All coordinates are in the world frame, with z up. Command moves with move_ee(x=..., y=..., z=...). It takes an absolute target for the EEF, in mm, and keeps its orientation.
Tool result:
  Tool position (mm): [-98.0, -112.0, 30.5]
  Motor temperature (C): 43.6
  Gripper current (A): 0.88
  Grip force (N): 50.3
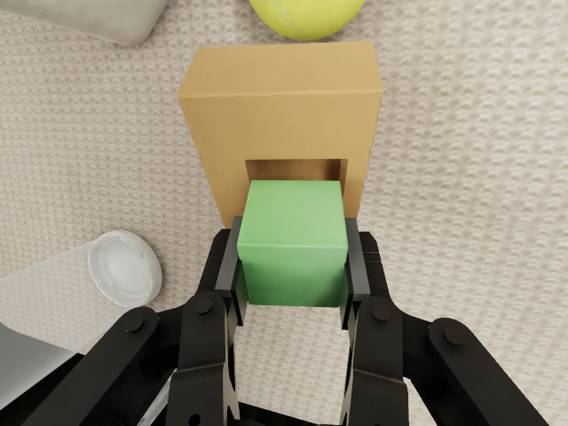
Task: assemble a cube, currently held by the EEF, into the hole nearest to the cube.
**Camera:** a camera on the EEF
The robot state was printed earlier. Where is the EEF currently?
[-98.0, -112.0, 30.5]
